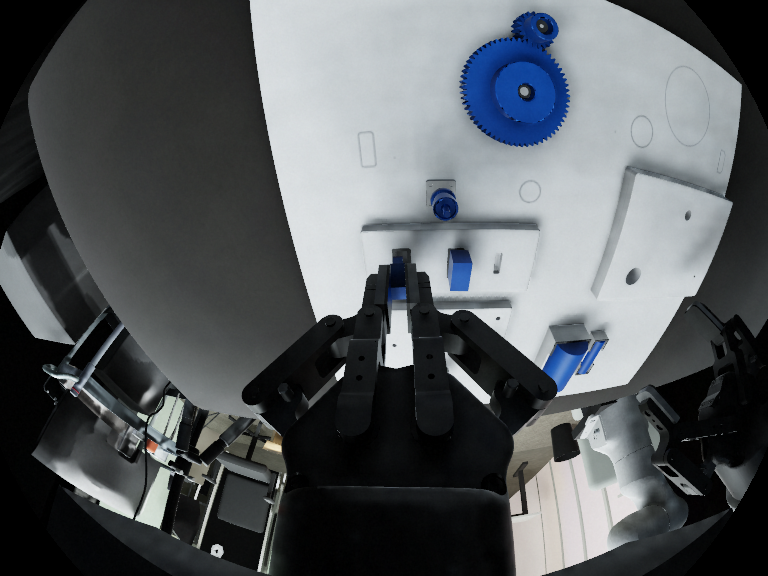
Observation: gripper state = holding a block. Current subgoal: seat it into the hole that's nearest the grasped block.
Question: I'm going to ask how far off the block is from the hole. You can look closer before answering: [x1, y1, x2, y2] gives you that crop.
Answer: [360, 210, 460, 310]
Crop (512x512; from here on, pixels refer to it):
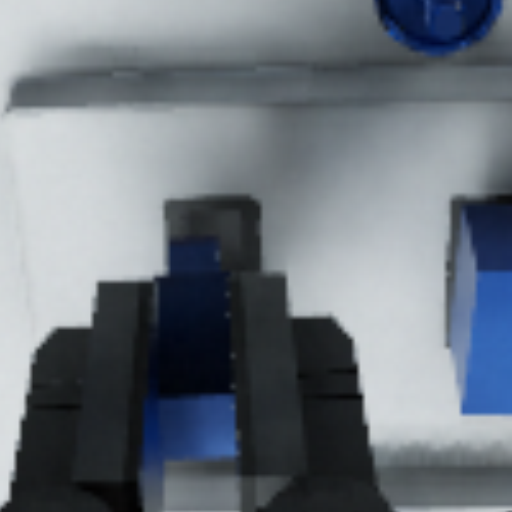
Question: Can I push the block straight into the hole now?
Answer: No. Tilt the block's rear end 3° left and 3° toward the camera, pivoting on its leading end. Move the block 2.1 mm right and 1.8 mm toward the camera. Then slide it straight in.
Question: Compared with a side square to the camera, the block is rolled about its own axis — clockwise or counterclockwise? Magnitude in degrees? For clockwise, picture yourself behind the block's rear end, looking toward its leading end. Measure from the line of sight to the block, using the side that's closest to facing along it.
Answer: Counterclockwise, 3°
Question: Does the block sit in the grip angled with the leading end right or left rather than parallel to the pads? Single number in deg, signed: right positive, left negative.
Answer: 0
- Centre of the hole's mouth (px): (215, 276)
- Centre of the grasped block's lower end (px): (197, 294)
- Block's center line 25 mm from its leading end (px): (197, 423)
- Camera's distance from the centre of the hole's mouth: 18.8 cm
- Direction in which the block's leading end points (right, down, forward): [0.04, -0.64, 0.76]
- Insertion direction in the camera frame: [0.08, -0.61, 0.79]
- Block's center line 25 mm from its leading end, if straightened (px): (188, 415)
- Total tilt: 4°
